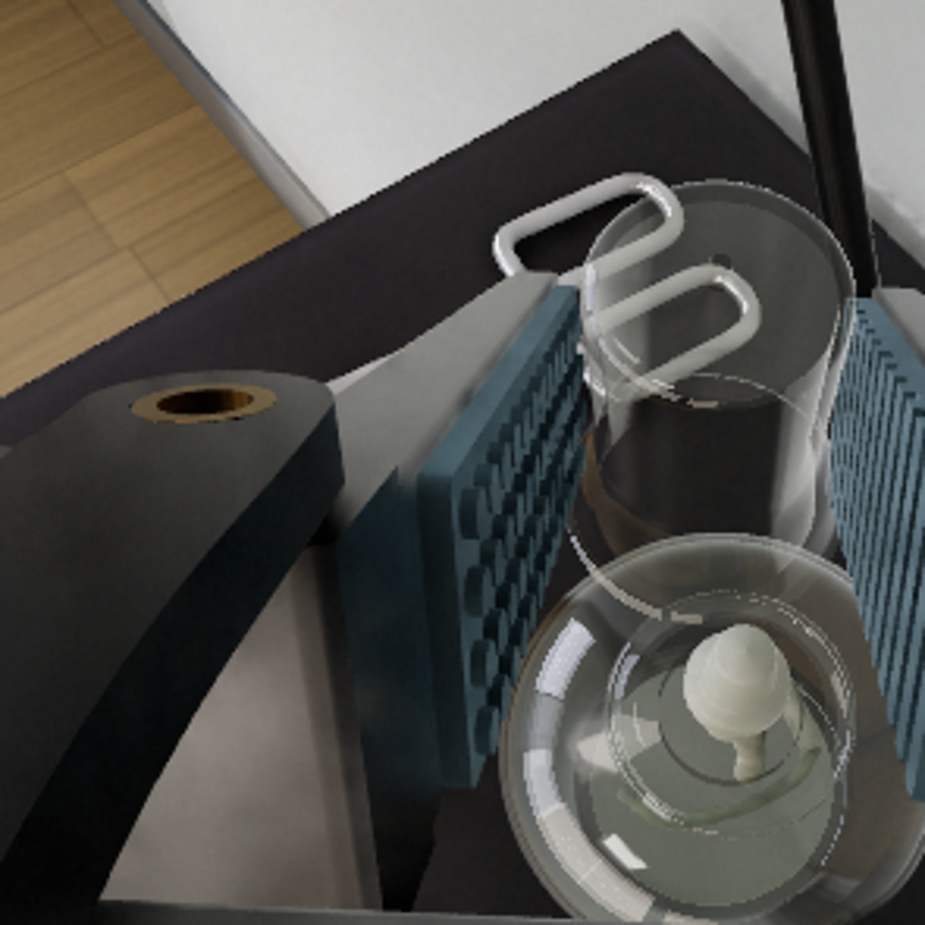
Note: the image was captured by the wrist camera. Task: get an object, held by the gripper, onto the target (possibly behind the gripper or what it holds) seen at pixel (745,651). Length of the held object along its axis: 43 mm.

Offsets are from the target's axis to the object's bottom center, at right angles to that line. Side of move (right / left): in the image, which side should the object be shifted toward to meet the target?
Right
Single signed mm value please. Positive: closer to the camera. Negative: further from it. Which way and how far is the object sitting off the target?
-7.2
